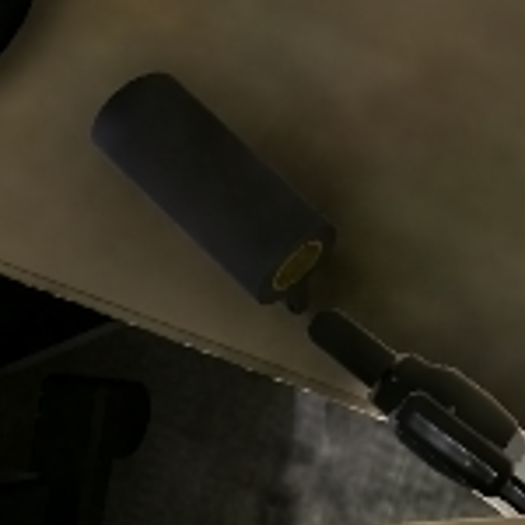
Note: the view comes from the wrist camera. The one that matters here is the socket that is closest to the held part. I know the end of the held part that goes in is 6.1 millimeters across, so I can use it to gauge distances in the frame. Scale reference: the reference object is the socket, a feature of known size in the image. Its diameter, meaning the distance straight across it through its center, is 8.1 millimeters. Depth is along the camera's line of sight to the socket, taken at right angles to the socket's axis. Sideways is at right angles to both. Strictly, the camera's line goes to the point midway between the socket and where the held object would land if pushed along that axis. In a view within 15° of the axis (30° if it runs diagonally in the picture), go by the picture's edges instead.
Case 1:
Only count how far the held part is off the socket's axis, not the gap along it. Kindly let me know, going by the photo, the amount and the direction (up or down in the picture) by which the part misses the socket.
Down, 3.8 mm
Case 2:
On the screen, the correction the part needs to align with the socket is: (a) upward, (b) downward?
(a) upward
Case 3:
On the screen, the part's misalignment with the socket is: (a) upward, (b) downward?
(b) downward
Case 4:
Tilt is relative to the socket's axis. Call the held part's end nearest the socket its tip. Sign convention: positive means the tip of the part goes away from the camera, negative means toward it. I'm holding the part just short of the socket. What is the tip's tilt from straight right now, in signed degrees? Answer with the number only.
-6.0
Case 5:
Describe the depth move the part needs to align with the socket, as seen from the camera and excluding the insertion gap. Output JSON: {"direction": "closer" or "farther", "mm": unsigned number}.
{"direction": "closer", "mm": 2.3}
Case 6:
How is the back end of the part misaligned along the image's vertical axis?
Tilted up
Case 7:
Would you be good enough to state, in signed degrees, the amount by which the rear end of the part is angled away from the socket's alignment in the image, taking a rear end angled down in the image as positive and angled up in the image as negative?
-5.7°
